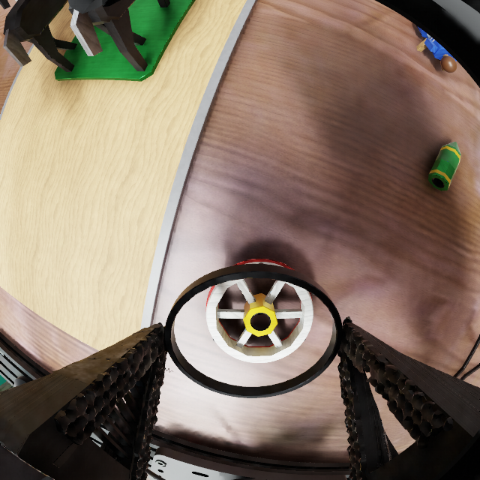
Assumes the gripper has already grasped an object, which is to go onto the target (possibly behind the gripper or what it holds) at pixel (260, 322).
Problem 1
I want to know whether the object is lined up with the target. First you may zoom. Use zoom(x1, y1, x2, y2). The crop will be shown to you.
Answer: zoom(80, 230, 330, 480)
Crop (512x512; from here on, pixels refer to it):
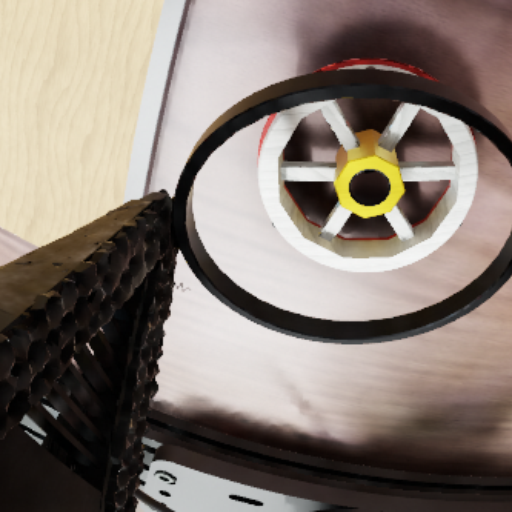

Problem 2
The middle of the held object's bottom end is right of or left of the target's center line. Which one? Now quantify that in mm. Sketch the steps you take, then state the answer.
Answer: Leading end at x=355, y=226, target at x=369, y=188
Gap along the axis ≈ 39.8 mm
Pushed straight on, it lands at x=354, y=157
Its miss has a component of 13.9 px left
Scale that way ≈ 3.58 px/mm
Offset = 13.9 / 3.58 = 3.9 mm
Answer: 3.9 mm left

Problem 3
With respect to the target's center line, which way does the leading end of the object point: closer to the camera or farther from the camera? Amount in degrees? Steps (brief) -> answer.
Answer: If it were straight, the object would be seen about 29° from end-on
It's seen about 44° from end-on
Its tail end leans 44 - 29 = 15° farther from the camera, so its leading end points closer to the camera
Answer: 15 degrees closer

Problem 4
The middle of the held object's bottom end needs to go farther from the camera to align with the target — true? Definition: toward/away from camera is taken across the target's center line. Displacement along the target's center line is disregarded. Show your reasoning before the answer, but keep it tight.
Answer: Leading end at x=355, y=226, target at x=369, y=188
Gap along the axis ≈ 39.8 mm
Pushed straight on, it lands at x=354, y=157
Its miss has a component of 32.0 px closer to the camera
Scale that way ≈ 3.24 px/mm
Offset = 32.0 / 3.24 = 9.9 mm
Answer: yes

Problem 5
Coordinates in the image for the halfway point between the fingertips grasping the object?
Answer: x=355, y=221

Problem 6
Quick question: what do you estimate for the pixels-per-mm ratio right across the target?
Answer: 3.5

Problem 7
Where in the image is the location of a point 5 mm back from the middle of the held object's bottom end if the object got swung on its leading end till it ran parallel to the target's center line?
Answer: x=355, y=238
